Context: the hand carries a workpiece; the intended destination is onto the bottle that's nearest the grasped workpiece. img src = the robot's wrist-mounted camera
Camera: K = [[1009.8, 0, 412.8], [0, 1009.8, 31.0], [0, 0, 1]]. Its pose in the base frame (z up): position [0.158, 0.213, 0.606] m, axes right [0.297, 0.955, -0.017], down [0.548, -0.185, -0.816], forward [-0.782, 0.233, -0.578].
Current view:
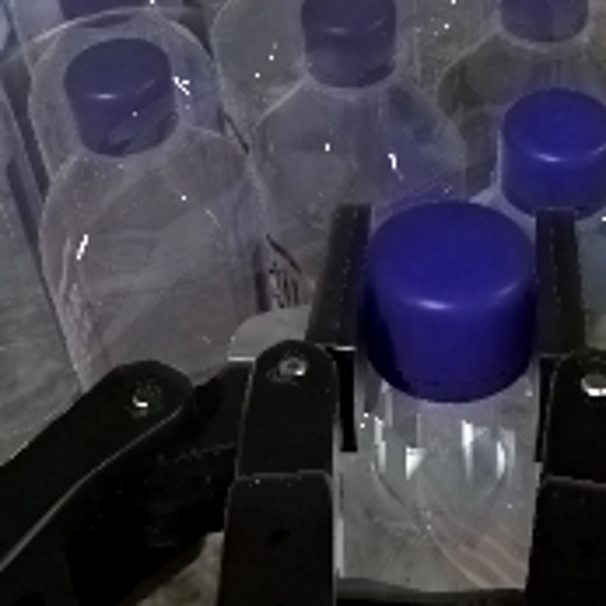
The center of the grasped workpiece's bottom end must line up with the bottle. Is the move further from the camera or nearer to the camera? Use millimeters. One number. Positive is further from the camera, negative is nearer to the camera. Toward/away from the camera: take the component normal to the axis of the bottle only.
0

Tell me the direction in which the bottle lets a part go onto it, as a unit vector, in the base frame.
[0.00, 0.00, -1.00]

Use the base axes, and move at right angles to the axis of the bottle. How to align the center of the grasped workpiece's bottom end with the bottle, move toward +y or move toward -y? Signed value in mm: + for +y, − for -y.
-2

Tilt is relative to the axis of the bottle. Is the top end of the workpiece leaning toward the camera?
No

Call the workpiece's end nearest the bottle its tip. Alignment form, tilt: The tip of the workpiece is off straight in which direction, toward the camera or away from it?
The tip is off straight by 9° toward the camera.

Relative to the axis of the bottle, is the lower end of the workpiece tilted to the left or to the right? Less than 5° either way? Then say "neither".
neither

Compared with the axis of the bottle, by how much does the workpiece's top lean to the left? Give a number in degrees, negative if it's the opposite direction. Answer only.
-1

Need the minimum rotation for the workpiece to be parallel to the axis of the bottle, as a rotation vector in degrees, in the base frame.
[3, 8, 0]
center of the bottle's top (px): (439, 401)
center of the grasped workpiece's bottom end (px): (449, 339)
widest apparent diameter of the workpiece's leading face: 170 px
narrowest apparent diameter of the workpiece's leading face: 122 px
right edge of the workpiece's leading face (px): (534, 340)
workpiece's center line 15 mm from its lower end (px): (450, 270)
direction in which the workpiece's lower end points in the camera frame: [0.00, 0.89, 0.45]
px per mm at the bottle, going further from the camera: 4.8
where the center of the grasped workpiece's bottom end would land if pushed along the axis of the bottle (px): (448, 401)
